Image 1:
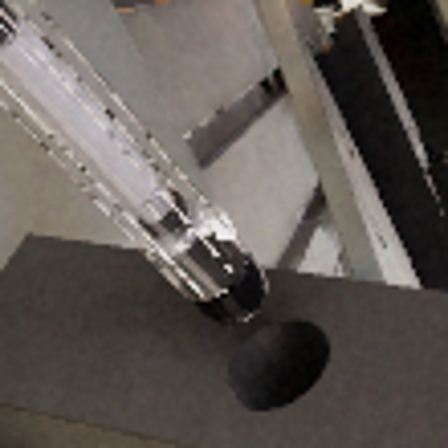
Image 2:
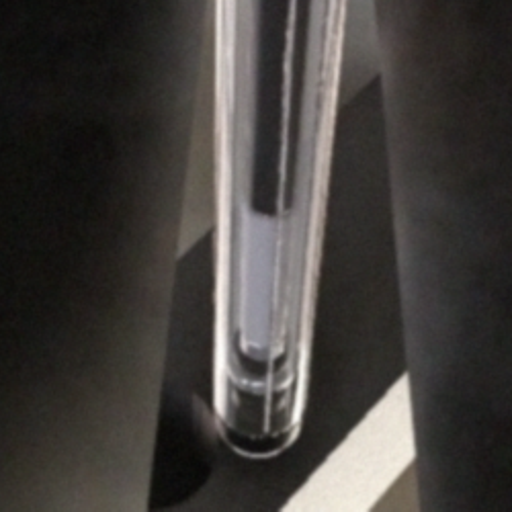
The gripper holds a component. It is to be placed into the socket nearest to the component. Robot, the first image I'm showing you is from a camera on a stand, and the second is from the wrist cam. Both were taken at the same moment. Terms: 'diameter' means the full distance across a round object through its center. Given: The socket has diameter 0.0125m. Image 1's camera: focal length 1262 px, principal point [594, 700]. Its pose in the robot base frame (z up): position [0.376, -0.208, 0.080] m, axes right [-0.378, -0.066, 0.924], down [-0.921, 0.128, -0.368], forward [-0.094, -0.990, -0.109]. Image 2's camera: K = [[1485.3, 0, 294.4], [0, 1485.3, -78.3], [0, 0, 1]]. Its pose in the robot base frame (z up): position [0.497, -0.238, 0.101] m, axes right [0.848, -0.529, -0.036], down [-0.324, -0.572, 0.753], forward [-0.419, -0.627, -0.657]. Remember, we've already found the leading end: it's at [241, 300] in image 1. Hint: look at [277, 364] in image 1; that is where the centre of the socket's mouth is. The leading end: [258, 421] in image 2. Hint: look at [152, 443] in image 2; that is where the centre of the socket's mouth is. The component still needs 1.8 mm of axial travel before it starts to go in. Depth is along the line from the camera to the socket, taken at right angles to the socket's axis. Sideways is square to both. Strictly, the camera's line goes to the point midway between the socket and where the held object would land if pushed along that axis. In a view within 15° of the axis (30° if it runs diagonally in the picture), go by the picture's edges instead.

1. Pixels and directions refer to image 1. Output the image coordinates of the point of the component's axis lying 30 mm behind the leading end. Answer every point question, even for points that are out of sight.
[49, 87]
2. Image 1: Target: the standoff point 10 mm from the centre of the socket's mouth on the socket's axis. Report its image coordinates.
[229, 300]
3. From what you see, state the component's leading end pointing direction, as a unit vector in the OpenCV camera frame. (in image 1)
[0.35, 0.38, 0.86]
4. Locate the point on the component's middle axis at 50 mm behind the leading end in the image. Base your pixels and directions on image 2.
[277, 80]
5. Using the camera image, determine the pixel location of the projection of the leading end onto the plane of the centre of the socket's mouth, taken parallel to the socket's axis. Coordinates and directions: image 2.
[257, 428]
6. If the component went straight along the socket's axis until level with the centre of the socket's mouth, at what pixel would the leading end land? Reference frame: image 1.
[249, 311]
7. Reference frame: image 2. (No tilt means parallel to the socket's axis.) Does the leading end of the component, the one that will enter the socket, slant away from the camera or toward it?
toward
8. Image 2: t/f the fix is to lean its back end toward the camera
true
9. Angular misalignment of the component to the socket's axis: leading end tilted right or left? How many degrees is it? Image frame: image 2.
Right, 1 degree
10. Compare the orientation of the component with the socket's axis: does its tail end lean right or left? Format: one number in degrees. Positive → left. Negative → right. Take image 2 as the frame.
1
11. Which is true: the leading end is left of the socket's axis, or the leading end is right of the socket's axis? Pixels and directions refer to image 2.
Right
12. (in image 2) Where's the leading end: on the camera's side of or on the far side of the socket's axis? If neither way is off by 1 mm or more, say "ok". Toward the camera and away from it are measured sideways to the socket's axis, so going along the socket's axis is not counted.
Far side
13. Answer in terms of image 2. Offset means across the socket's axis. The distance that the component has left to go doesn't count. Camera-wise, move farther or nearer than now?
Nearer
